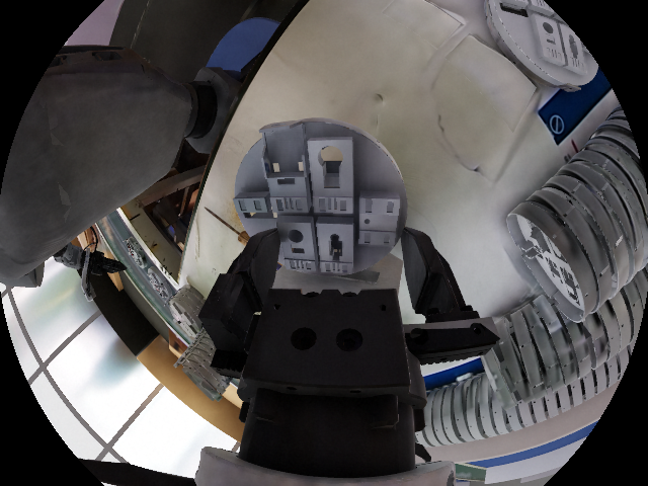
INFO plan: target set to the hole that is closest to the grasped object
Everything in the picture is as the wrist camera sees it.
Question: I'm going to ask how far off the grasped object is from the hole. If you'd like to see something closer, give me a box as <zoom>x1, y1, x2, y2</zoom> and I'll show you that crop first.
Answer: <zoom>160, 30, 470, 340</zoom>
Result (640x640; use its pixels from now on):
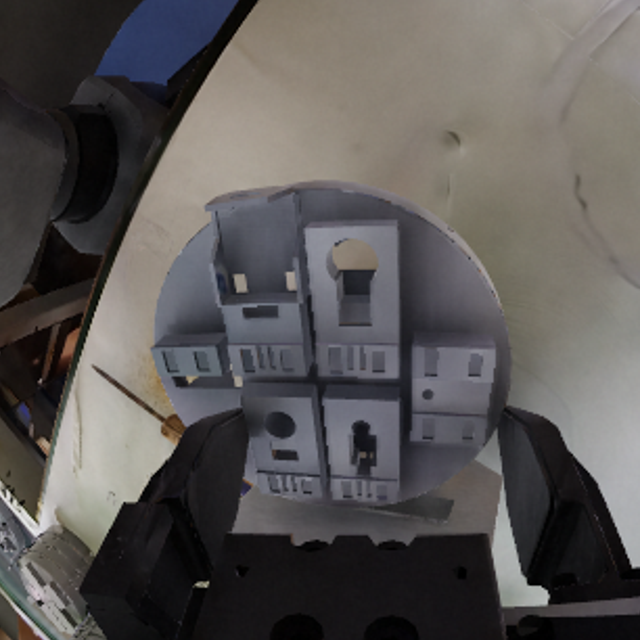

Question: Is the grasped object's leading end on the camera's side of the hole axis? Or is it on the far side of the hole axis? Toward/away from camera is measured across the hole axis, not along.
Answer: camera's side

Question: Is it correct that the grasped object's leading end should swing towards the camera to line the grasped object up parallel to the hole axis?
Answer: yes

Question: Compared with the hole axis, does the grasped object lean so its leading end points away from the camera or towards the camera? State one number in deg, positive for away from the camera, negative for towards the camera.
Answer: 10

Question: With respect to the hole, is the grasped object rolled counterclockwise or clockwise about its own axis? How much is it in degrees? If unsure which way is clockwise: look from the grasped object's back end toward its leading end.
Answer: 11 deg counterclockwise

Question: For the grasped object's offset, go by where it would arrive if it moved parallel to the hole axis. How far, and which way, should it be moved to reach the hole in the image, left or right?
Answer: 10.3 mm right

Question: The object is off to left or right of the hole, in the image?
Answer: Left

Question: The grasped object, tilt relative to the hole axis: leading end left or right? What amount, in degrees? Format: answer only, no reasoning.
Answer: 1 deg left

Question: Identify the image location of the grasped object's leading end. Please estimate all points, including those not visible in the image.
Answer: [338, 495]

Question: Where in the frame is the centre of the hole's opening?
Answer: [367, 499]

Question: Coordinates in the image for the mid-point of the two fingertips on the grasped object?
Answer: [372, 410]

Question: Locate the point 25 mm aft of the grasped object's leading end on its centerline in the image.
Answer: [333, 441]

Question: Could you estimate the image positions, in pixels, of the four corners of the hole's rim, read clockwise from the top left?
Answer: [299, 477], [454, 499], [447, 523], [283, 496]

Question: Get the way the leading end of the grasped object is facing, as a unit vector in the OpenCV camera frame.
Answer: [0.07, 0.79, 0.62]

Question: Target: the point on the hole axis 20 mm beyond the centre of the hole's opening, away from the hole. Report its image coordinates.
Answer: [364, 452]

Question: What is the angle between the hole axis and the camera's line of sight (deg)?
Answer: 54

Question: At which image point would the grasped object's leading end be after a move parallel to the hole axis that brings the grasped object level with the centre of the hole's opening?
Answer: [339, 505]

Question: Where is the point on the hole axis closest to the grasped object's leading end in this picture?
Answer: [366, 489]

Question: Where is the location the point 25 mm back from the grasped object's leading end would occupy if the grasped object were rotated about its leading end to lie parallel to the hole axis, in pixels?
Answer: [332, 434]
